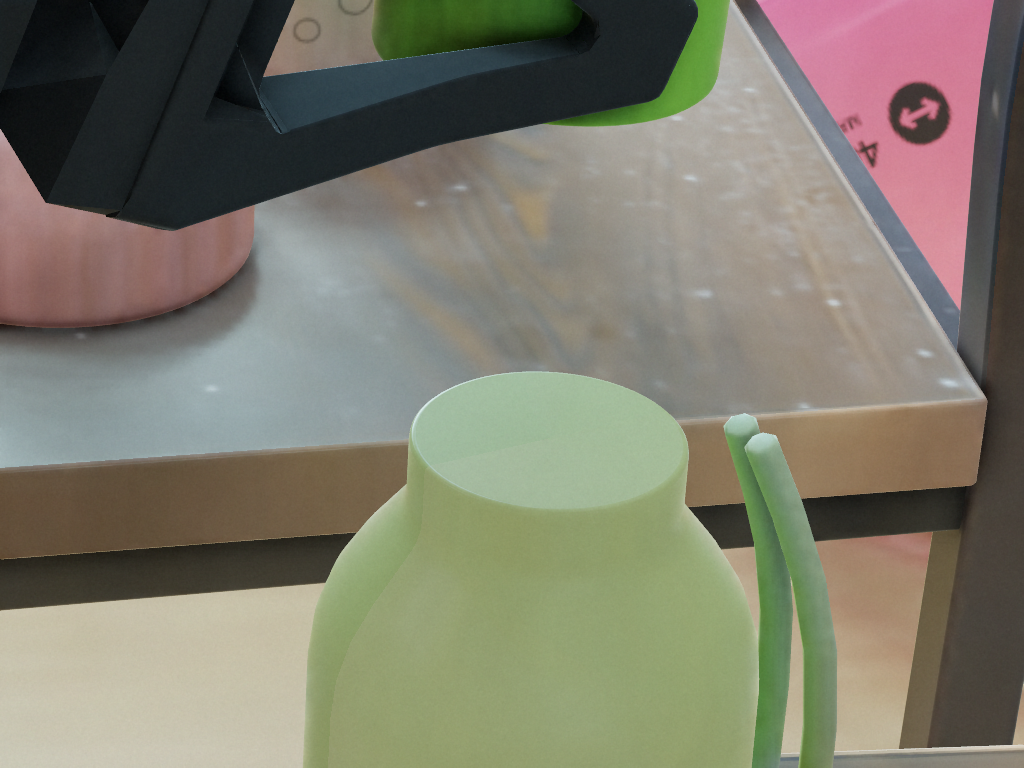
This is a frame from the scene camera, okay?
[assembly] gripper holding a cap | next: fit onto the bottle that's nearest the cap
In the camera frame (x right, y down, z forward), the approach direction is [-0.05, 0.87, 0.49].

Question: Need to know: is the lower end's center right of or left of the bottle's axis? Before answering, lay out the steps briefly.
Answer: Lower end at [544, 55], bottle at [549, 437]
Gap along the axis ≈ 62.2 mm
Pushed straight on, it lands at [520, 443]
Its miss has a component of 28.1 px left
Scale that way ≈ 6.81 px/mm
Offset = 28.1 / 6.81 = 4.1 mm
So: left
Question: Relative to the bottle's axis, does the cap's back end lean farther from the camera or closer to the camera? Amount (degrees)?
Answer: 1° farther
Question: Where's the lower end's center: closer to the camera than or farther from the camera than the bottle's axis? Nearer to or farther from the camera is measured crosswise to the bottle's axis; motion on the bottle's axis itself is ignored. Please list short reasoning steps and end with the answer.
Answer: Lower end at [544, 55], bottle at [549, 437]
Gap along the axis ≈ 62.2 mm
Pushed straight on, it lands at [520, 443]
Its miss has a component of 7.6 px closer to the camera
Scale that way ≈ 3.44 px/mm
Offset = 7.6 / 3.44 = 2.2 mm
So: closer
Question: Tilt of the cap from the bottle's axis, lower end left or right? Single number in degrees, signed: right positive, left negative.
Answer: -4
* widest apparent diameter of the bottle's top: 281 px
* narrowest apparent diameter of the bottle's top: 141 px
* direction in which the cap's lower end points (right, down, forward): [-0.12, 0.87, 0.47]
